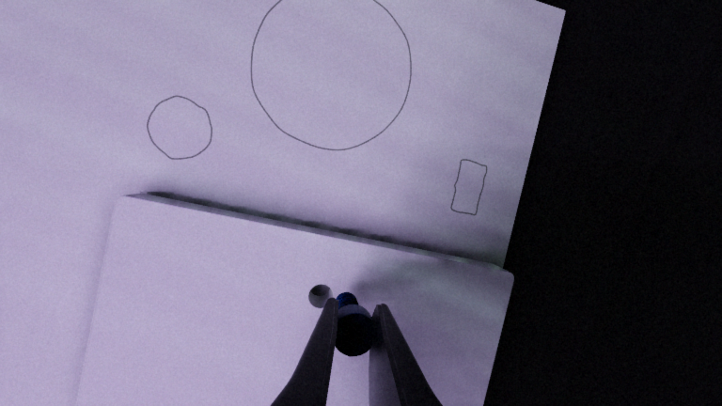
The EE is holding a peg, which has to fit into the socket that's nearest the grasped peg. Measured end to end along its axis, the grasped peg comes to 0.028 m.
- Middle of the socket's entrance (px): (321, 296)
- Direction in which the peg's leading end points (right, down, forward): [-0.13, -0.05, 0.99]
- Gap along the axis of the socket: 9.3 mm
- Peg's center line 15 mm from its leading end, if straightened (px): (350, 319)
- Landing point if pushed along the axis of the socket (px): (343, 294)

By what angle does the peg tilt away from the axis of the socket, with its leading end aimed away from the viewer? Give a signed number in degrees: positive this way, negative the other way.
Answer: +2

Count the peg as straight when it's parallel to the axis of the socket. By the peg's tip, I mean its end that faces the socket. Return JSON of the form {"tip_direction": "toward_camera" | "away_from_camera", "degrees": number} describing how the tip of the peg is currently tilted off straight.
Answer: {"tip_direction": "away_from_camera", "degrees": 2}

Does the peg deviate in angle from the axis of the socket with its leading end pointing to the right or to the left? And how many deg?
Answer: 0°
